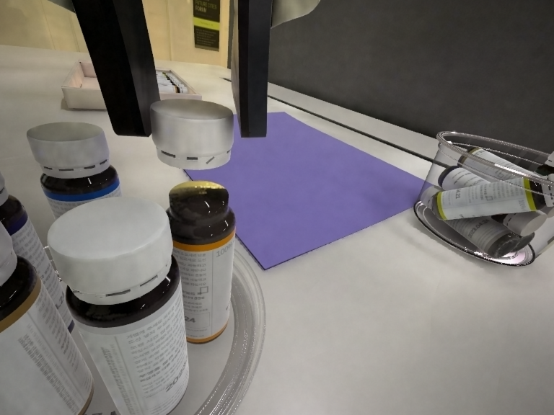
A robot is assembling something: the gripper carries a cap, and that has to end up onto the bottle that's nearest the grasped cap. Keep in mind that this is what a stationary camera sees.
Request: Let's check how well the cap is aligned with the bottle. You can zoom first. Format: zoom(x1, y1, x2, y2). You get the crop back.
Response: zoom(130, 90, 280, 240)
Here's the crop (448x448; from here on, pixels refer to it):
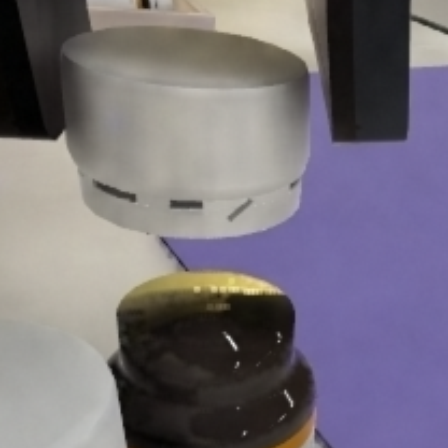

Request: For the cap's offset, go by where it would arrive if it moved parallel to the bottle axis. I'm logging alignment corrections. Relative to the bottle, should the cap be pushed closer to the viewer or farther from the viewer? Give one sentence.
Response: It should be pushed closer to the viewer.

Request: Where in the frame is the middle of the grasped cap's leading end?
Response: [195, 194]

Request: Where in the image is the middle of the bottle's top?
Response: [208, 310]

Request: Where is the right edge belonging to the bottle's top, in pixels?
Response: [295, 309]

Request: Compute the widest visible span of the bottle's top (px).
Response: 178 px

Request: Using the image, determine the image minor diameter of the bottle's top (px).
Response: 89 px

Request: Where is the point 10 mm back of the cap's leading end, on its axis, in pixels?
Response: [191, 92]

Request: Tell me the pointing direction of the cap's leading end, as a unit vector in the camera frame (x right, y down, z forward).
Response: [-0.14, 0.83, 0.54]

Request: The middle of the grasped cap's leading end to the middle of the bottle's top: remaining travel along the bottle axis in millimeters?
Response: 12.4 mm

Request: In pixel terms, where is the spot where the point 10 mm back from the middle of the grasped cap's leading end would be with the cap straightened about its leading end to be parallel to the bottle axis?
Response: [192, 92]

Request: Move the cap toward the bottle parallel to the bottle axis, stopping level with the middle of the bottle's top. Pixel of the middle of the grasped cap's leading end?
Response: [198, 301]
